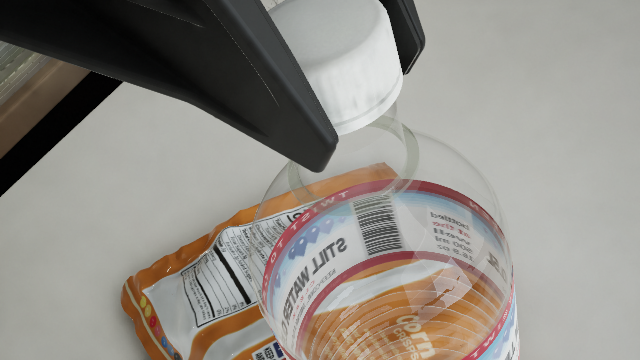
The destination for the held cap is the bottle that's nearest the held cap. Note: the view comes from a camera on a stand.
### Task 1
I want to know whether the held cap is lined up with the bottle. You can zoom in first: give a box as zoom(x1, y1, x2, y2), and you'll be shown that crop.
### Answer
zoom(220, 0, 490, 270)
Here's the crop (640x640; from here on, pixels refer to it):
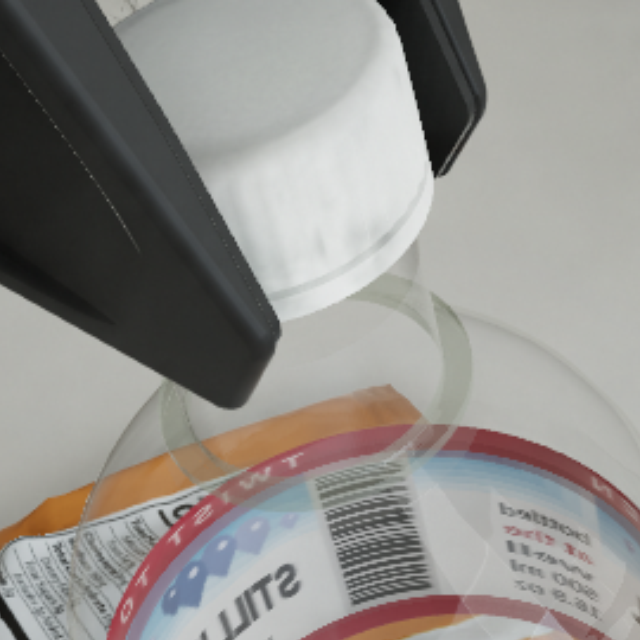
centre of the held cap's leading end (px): x=266, y=209
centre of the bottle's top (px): x=311, y=377
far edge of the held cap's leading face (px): x=238, y=115
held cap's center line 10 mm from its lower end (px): x=236, y=114
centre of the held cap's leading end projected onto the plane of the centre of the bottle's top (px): x=316, y=379
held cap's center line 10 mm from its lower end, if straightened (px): x=238, y=116
